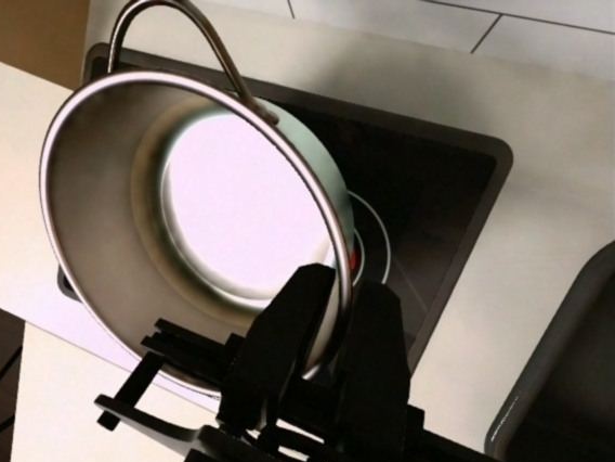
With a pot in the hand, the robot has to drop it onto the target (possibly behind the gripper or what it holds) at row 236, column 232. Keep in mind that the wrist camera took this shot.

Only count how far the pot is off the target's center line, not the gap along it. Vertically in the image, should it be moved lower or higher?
Lower
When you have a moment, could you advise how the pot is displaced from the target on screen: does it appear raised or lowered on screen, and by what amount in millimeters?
Raised, 7.2 mm
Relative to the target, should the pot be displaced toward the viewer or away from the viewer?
Away from the viewer
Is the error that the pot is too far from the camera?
No
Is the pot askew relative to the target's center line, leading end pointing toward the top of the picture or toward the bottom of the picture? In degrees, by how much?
14.7 degrees up
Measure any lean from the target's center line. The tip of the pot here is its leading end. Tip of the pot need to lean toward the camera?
No
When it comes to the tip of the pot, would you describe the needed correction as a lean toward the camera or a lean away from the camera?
Away
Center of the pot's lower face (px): (240, 221)
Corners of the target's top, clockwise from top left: (92, 53), (500, 156), (376, 425), (61, 286)
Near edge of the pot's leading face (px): (339, 203)
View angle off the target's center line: 22.6 degrees
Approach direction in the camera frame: [0.26, -0.17, 0.95]
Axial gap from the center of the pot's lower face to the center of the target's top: 54.5 mm
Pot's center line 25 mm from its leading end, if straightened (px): (218, 224)
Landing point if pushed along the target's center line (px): (269, 216)
